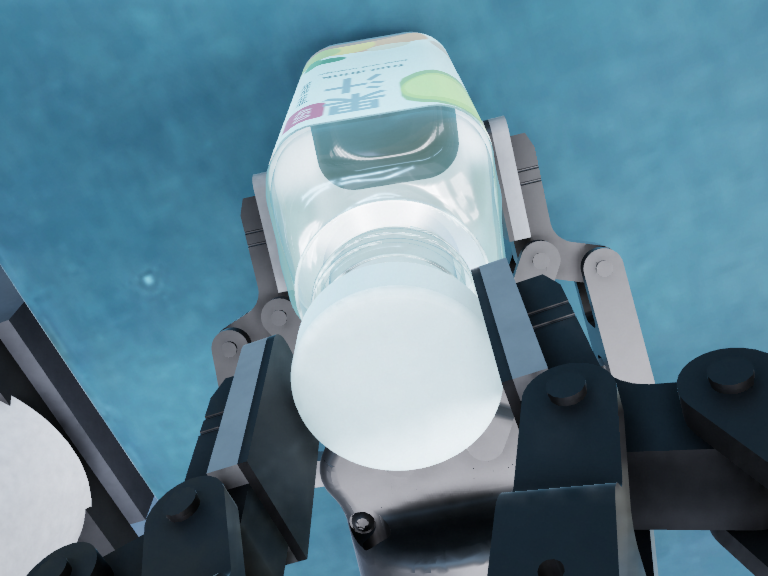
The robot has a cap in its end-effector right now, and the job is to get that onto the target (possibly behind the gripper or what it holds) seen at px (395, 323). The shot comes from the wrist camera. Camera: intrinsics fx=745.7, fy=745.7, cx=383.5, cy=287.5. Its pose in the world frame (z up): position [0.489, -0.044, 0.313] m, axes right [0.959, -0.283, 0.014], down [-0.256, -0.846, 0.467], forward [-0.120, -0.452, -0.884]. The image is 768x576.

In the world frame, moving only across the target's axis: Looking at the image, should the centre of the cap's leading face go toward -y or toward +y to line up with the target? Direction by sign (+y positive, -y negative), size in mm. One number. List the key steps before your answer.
Move to the right ≈ 0.1 mm, along [0.97, -0.23, 0.00]
Move away from the viewer ≈ -0.2 mm, along [-0.23, -0.97, 0.00]
y: 0.1 × -0.23 + -0.2 × -0.97 = 0.2 mm
Answer: 0.2
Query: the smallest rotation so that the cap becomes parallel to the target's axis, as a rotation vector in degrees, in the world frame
[4, 0, 0]
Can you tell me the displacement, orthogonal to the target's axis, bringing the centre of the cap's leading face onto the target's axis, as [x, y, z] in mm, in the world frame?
[0.1, 0.2, 0.0]
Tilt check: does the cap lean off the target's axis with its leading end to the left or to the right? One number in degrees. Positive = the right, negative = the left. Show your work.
Leading end at (396,354)
10 mm back along its center line: (396,381)
If it were straight, that would be at (398,384)
The difference has a component of 1.3 px to the left
At about 5.51 px/mm, that's 1.3 / 5.51 = 0.2 mm
Its tail end leans asin(0.2 / 10) = 1° that way, so its leading end points to the right
Answer: 1
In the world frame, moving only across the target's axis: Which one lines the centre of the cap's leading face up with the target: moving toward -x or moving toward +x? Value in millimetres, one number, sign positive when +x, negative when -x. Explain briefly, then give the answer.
Move to the right ≈ 0.1 mm, along [0.97, -0.23, 0.00]
Move away from the viewer ≈ -0.2 mm, along [-0.23, -0.97, 0.00]
x: 0.1 × 0.97 + -0.2 × -0.23 = 0.1 mm
Answer: 0.1
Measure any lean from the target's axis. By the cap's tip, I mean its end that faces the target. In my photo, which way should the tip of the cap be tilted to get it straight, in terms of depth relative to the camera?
Toward the camera
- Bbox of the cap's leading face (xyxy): [296, 261, 497, 438]
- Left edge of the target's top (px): (317,328)
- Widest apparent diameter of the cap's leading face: 201 px
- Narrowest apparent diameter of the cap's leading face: 176 px
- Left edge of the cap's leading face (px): (296,359)
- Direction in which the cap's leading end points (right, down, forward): [0.01, -0.41, 0.91]
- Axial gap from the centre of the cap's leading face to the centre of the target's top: 11.4 mm
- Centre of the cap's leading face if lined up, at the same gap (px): (397,353)
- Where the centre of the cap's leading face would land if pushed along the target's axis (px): (395,324)
